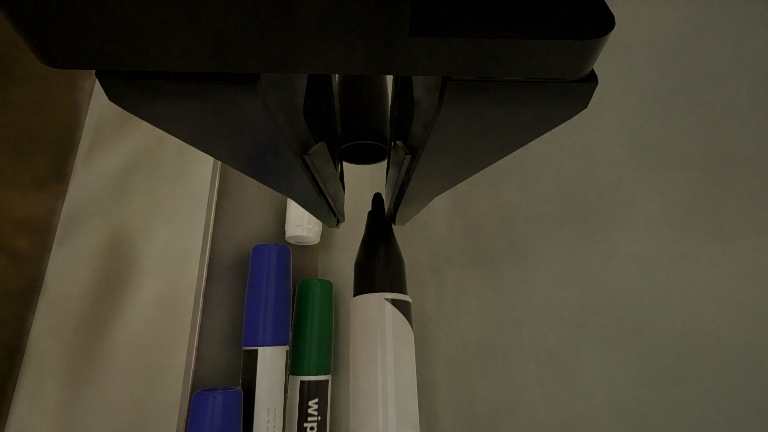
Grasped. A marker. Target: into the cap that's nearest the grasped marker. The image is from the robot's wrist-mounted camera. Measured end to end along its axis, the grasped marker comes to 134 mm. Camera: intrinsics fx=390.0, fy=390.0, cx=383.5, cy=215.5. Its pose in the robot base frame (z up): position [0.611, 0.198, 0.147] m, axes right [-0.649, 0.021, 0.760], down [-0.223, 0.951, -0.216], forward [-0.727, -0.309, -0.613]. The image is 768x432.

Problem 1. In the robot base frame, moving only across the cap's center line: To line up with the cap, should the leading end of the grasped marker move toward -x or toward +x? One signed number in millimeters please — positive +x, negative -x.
5.1
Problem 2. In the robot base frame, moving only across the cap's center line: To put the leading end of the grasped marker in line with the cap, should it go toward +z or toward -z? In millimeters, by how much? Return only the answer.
-z, 1.1 mm
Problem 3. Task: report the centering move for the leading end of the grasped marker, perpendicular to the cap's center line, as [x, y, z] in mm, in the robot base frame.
[5.1, 0.0, -1.1]
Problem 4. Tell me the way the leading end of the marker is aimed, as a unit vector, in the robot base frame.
[-0.08, -0.99, -0.09]
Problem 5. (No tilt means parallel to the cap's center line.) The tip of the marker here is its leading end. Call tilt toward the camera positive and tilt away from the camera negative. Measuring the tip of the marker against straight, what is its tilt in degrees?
-7°
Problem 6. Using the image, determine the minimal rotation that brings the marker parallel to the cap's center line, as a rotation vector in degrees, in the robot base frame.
[-5, 0, 5]
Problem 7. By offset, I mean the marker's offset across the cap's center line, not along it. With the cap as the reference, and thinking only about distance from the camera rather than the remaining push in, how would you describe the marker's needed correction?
Closer to the camera
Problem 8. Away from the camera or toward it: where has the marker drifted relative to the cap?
Away from it
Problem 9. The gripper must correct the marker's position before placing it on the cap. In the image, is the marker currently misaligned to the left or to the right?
To the right
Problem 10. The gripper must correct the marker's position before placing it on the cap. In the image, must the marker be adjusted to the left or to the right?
To the left
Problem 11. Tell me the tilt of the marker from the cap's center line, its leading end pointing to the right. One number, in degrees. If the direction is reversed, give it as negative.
0
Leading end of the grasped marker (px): (377, 191)
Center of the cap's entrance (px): (363, 153)
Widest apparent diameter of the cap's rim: 47 px
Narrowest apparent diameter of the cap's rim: 22 px
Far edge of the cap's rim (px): (364, 163)
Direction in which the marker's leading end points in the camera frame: [-0.03, -0.91, 0.42]
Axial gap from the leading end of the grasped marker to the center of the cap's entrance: 11.9 mm
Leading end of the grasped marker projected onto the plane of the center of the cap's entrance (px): (377, 157)
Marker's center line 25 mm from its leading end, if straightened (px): (379, 269)
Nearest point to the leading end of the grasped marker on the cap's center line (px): (364, 188)
